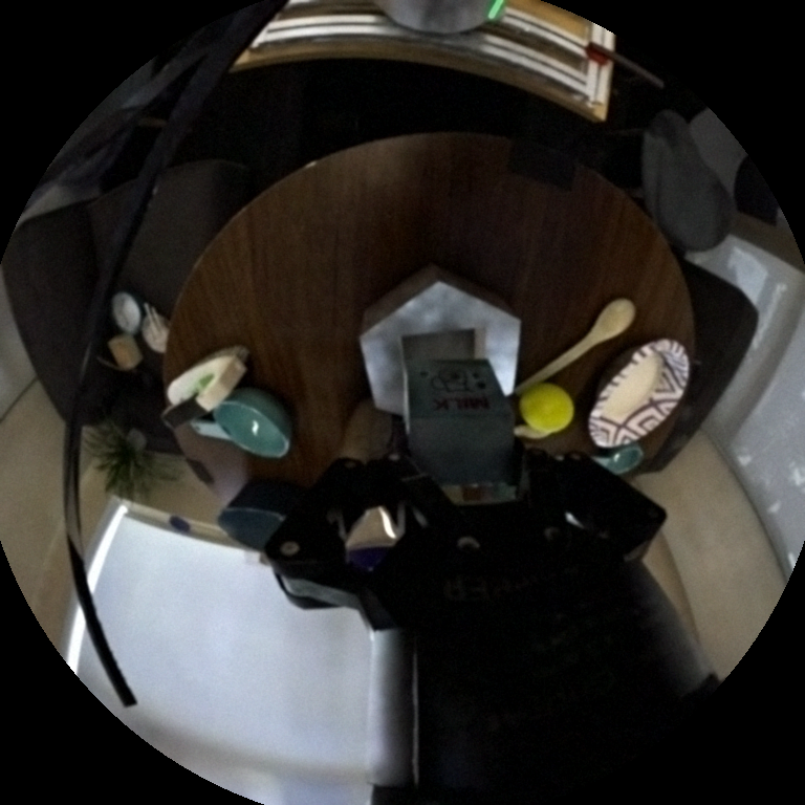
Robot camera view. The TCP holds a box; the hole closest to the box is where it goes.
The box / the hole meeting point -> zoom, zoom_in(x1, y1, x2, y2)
zoom_in(300, 240, 590, 530)
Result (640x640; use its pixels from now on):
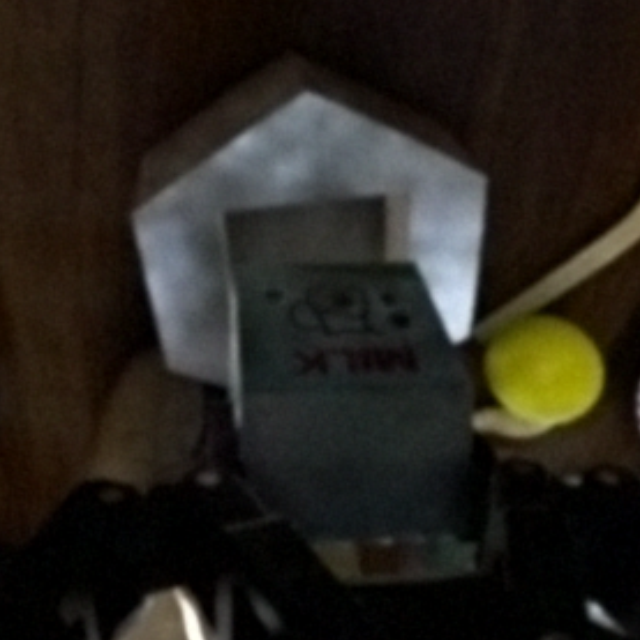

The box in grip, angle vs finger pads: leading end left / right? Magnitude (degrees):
0 degrees

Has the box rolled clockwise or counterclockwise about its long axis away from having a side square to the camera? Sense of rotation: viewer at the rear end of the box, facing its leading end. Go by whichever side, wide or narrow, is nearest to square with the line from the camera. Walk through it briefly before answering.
Across its leading end, its midline runs from (230, 331) to (401, 329)
Square to the camera, that would run from (233, 349) to (402, 311)
So it's rolled about 15° clockwise
So: clockwise

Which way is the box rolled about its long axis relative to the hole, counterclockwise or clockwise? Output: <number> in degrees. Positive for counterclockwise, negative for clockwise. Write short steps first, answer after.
Across its leading end, its midline runs from (230, 331) to (401, 329)
Matched to the hole, that would run from (231, 340) to (402, 321)
So it's rolled about 7° clockwise
So: -7

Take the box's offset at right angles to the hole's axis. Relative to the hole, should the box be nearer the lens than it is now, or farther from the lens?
Nearer
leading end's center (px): (317, 330)
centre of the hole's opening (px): (318, 279)
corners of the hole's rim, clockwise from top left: (215, 212), (411, 192), (403, 338), (237, 357)
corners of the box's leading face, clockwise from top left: (231, 259), (415, 259), (388, 390), (230, 393)
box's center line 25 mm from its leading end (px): (330, 387)
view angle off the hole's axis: 35 degrees
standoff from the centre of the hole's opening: 18.6 mm
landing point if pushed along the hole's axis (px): (309, 294)
